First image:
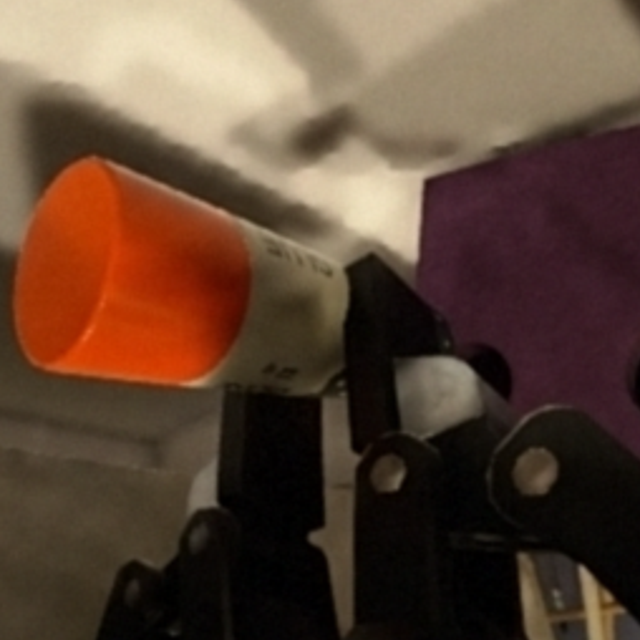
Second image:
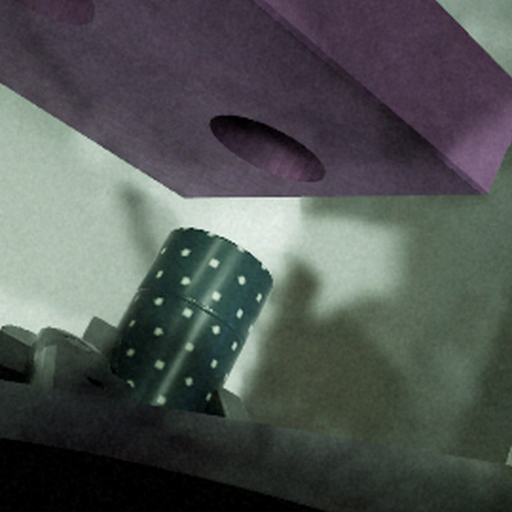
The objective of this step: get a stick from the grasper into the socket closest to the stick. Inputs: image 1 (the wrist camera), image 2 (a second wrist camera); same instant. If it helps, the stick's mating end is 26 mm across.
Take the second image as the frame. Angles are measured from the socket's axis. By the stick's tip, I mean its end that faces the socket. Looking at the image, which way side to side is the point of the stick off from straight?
Right

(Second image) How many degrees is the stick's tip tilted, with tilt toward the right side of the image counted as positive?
2°

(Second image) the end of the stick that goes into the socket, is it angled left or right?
right

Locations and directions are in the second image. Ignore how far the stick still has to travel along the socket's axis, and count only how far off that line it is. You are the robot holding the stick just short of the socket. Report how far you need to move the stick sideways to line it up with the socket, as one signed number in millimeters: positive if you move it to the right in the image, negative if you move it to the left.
-1 mm

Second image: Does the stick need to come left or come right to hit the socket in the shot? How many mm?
Left, 1 mm

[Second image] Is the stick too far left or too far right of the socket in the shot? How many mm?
Right, 1 mm

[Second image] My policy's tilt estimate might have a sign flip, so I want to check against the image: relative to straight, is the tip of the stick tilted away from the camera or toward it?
The tip is tilted away from the camera.

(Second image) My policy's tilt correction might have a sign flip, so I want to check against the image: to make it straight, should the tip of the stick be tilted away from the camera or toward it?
The tip should be tilted toward the camera.

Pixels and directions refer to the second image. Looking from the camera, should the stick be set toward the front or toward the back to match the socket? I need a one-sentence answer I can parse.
It should be set toward the front.

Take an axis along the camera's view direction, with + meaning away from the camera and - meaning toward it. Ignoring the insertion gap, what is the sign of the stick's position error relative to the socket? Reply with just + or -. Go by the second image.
+
